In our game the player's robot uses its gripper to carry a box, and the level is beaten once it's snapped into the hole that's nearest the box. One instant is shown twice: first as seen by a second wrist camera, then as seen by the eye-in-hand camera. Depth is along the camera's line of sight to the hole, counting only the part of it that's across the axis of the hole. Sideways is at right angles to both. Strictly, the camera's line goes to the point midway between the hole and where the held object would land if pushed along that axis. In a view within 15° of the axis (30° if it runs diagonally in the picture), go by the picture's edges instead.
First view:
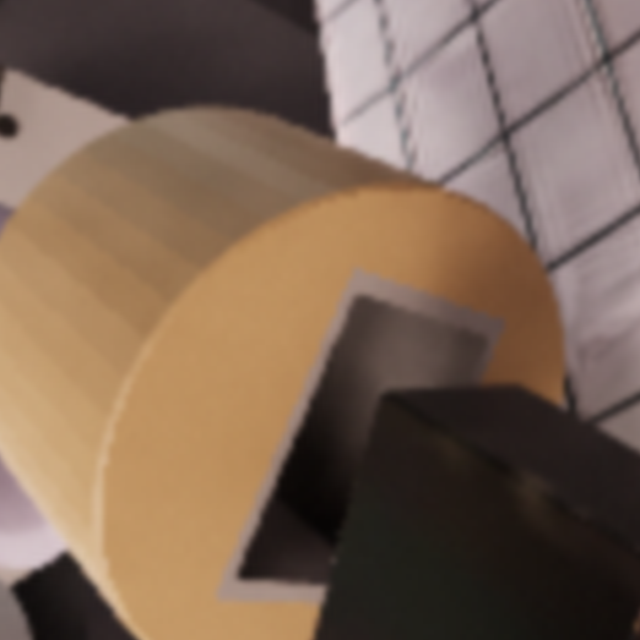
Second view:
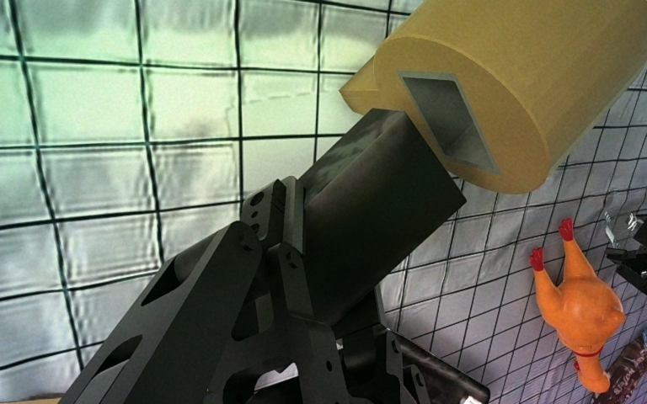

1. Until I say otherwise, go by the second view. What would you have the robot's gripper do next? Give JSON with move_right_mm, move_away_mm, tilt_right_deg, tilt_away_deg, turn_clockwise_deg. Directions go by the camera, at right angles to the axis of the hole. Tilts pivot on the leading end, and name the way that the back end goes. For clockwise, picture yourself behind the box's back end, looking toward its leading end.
{"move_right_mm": 0.3, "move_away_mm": 6.9, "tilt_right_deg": 3, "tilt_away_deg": -5, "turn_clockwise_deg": 11}

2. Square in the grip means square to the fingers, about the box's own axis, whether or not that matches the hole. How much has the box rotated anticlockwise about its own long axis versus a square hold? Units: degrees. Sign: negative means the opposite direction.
10.8
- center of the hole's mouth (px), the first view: (369, 451)
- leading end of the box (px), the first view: (409, 532)
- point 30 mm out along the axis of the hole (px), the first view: (481, 535)
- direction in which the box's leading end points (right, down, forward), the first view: [-0.72, -0.36, 0.59]
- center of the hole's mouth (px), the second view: (448, 123)
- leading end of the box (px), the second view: (420, 152)
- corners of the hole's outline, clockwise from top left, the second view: (401, 76), (454, 80), (495, 169), (444, 154)
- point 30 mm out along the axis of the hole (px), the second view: (403, 171)
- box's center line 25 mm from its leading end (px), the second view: (376, 193)
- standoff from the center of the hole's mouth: 21.2 mm
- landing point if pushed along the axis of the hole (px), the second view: (453, 117)
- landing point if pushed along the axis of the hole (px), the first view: (335, 472)

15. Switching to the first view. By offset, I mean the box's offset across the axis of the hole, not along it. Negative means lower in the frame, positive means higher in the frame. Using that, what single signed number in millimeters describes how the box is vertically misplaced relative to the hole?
-6.1 mm

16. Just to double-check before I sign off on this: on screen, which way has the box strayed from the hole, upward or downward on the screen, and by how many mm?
Downward, 6.1 mm
